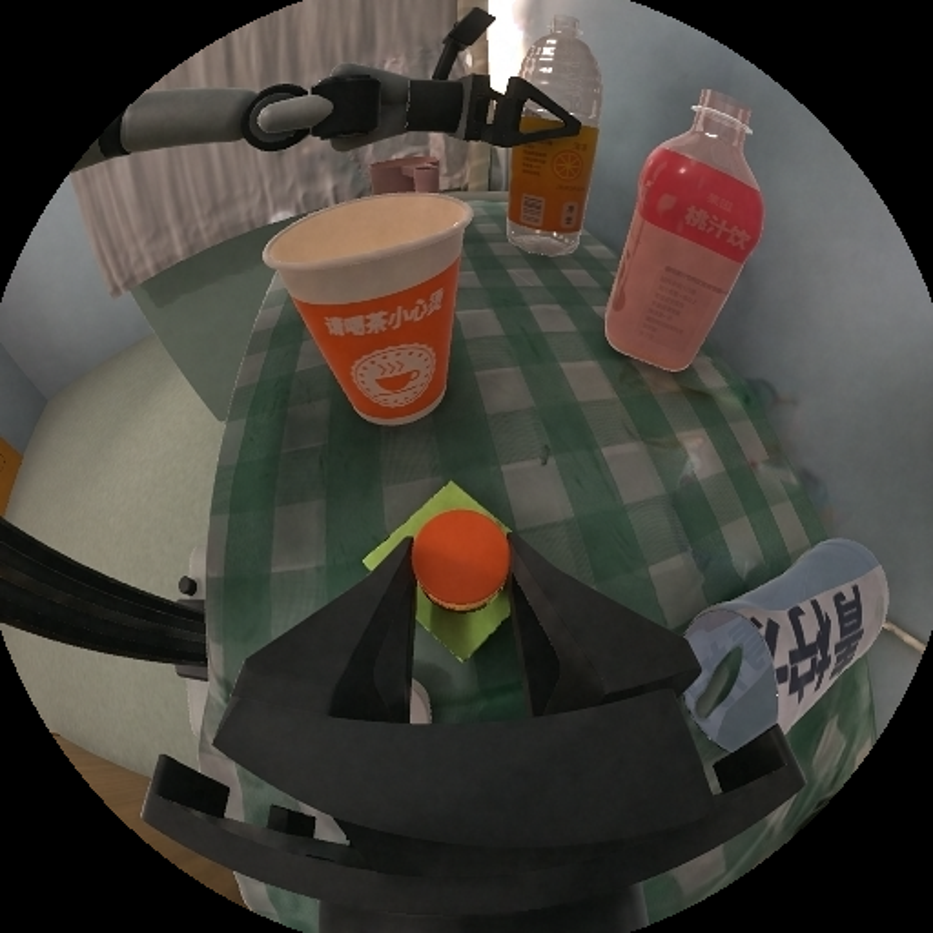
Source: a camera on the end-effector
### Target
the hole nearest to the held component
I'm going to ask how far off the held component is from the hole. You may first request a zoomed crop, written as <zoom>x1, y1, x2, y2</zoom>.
<zoom>360, 460, 550, 650</zoom>
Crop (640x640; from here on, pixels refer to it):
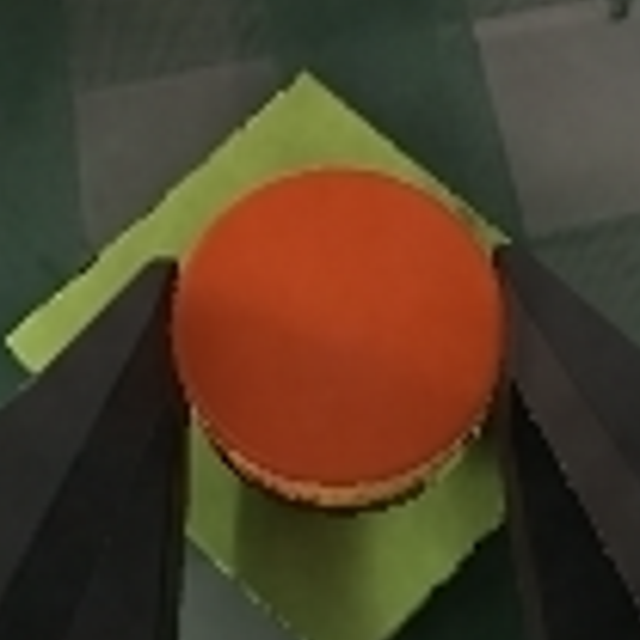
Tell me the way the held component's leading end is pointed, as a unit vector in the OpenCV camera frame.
[-0.01, 0.47, 0.88]
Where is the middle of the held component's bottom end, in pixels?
(339, 353)
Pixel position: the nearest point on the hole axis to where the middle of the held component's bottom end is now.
(340, 349)
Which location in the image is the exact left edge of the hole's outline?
(189, 364)
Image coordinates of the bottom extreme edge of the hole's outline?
(340, 515)
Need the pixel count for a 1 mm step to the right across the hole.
8.8
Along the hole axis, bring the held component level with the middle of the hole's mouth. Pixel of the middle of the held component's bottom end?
(339, 370)
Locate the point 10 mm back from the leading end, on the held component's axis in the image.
(338, 334)
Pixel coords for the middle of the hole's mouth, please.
(341, 367)
